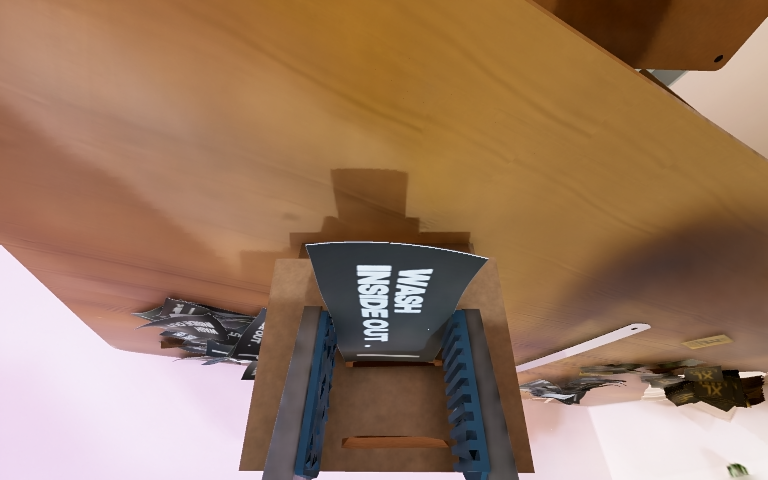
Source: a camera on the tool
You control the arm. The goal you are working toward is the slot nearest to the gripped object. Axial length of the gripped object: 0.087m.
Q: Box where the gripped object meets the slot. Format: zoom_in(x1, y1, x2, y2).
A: zoom_in(230, 160, 550, 480)
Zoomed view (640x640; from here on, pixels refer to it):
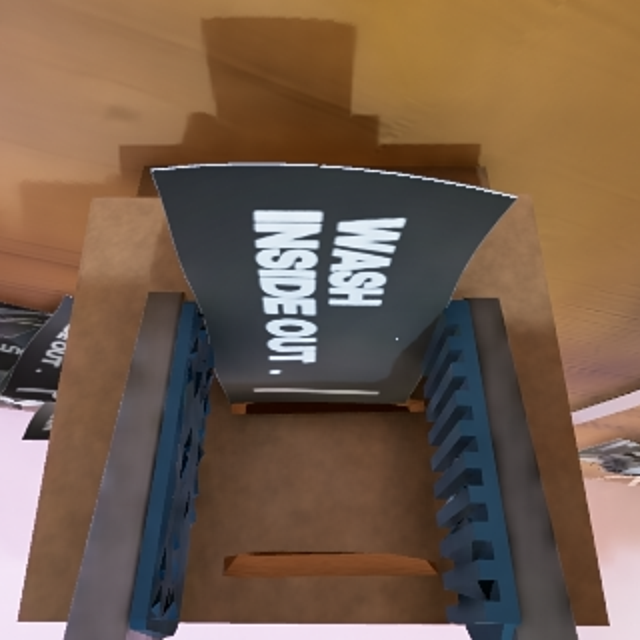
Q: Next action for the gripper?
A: Swing the gripped object's back end 12° down in the image, pivoting on its leading end. Shift the gripped object 2.3 mm right. Then slide it straight in.
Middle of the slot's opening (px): [327, 402]
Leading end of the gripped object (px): [317, 402]
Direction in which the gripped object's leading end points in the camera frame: [0.00, 0.62, 0.79]
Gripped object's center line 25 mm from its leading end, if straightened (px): [316, 394]
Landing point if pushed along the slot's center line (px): [317, 402]
